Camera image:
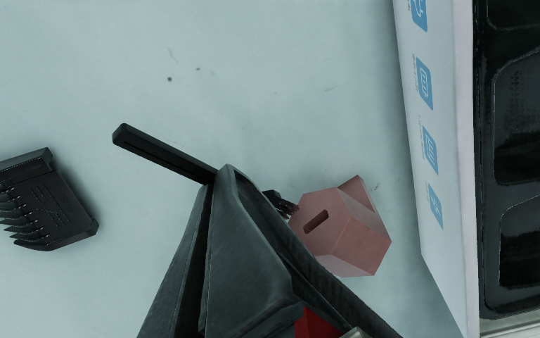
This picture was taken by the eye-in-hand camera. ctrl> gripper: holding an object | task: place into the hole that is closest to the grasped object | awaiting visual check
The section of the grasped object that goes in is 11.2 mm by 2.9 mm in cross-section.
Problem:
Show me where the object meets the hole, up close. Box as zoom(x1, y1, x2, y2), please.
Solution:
zoom(250, 170, 350, 270)
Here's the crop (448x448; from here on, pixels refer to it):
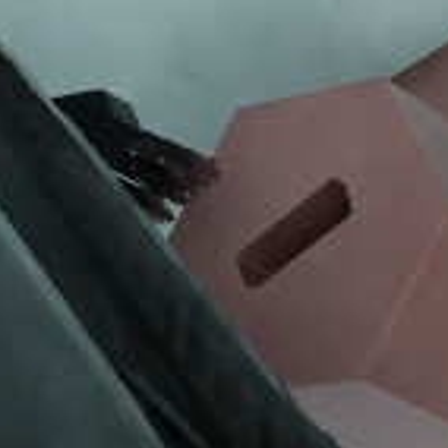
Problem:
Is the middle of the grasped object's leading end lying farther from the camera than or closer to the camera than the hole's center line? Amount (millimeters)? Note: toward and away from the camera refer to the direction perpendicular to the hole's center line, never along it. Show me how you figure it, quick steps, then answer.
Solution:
Leading end at (179, 204), hole at (294, 233)
Gap along the axis ≈ 5.7 mm
Pushed straight in, it lands at (218, 225)
Its miss has a component of 71.0 px farther from the camera
Scale that way ≈ 8.23 px/mm
Offset = 71.0 / 8.23 = 8.6 mm
Answer: farther, 8.6 mm
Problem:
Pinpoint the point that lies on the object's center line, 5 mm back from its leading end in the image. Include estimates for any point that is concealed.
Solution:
(144, 188)
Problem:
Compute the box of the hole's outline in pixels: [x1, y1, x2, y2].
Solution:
[233, 172, 356, 294]
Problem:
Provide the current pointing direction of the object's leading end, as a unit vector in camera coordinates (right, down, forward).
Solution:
[0.65, 0.37, 0.67]
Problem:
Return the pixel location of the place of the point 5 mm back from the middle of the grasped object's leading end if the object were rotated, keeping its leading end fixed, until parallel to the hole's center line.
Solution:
(143, 186)
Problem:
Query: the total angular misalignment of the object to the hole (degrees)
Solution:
3°
